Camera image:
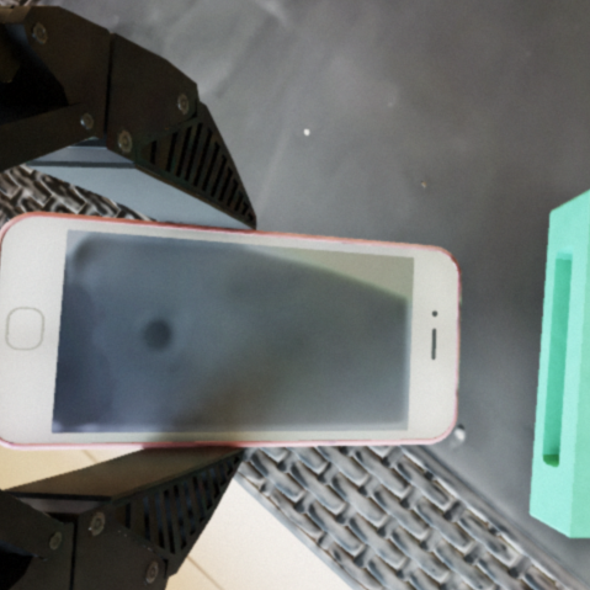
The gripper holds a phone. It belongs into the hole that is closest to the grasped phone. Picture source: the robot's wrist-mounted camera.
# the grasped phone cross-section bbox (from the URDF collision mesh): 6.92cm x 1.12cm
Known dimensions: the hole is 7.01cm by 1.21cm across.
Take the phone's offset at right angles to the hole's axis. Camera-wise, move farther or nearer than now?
Nearer
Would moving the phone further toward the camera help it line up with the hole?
Yes
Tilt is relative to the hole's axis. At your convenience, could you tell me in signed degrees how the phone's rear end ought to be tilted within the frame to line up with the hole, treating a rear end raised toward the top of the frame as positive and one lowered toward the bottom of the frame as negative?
+3.6°
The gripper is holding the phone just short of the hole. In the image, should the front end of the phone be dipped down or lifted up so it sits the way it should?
down
